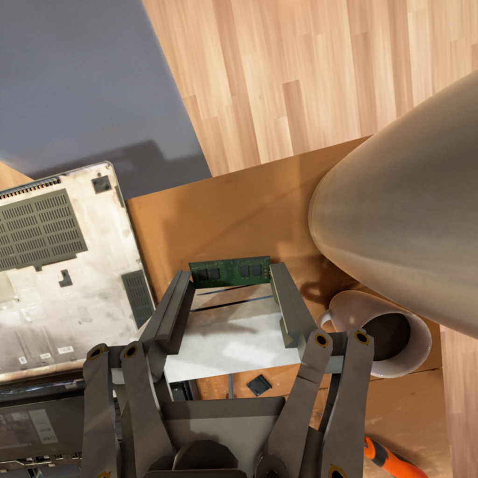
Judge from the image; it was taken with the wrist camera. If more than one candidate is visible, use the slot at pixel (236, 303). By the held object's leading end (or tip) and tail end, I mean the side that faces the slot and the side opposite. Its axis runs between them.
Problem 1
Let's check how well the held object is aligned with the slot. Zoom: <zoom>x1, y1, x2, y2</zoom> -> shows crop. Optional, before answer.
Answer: <zoom>170, 230, 320, 380</zoom>
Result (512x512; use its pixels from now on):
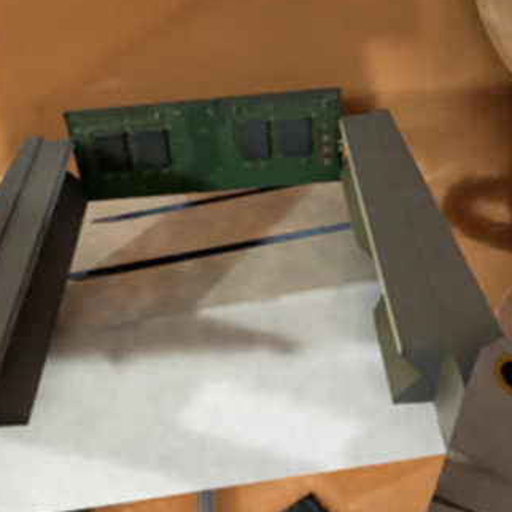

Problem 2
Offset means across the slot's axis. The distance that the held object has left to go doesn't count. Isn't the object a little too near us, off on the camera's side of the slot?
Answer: No

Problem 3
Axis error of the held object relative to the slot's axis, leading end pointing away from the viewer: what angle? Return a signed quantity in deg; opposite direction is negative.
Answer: 16

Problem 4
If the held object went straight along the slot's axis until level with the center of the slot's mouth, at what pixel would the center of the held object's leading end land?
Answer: (221, 227)

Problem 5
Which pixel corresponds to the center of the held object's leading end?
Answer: (213, 191)

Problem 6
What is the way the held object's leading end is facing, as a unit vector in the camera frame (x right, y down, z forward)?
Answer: [0.10, 0.92, 0.38]

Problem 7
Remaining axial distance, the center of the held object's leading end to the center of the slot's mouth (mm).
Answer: 11 mm

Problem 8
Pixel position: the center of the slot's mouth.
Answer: (225, 249)

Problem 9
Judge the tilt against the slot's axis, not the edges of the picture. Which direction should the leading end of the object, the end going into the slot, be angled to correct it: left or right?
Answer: right
